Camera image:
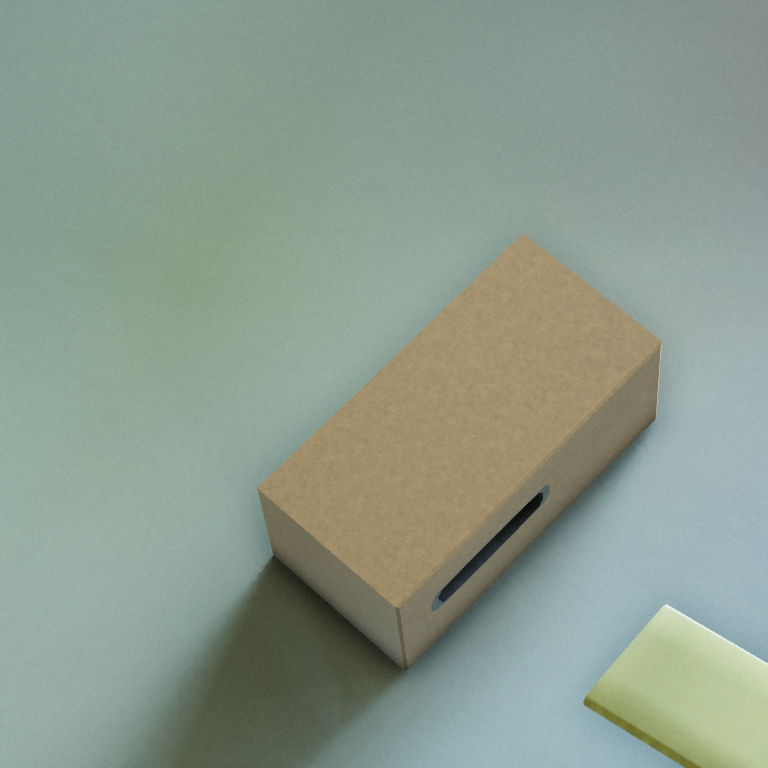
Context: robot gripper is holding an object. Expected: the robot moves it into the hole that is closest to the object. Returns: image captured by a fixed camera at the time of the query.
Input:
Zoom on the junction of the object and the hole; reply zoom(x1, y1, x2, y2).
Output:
zoom(290, 308, 750, 768)
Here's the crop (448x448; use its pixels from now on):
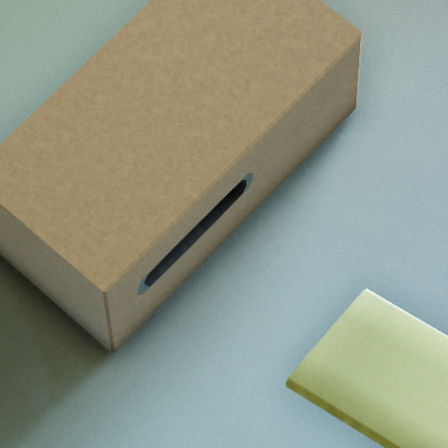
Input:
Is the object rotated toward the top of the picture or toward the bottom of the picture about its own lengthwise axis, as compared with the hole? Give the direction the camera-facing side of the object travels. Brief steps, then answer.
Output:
Across its leading end, its midline runs from (285, 384) to (367, 290)
Matched to the hole, that would run from (286, 387) to (366, 287)
So it's rolled about 5° toward the top of the picture
Answer: up
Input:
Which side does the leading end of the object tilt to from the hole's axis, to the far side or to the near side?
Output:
far side
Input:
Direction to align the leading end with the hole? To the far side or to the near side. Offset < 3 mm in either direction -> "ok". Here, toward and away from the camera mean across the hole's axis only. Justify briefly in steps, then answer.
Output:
Leading end at (326, 337), hole at (195, 233)
Gap along the axis ≈ 36.4 mm
Pushed straight in, it lands at (187, 220)
Its miss has a component of 15.1 px to the near side
Scale that way ≈ 1.46 px/mm
Offset = 15.1 / 1.46 = 10.3 mm
Answer: far side
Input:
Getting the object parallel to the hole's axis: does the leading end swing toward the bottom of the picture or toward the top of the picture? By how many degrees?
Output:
8° up
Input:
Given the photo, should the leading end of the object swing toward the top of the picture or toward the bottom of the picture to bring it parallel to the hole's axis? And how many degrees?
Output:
8° up
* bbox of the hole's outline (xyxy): [143, 175, 246, 292]
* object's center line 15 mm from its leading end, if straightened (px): (386, 387)
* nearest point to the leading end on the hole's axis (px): (333, 348)
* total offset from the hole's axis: 10.4 mm
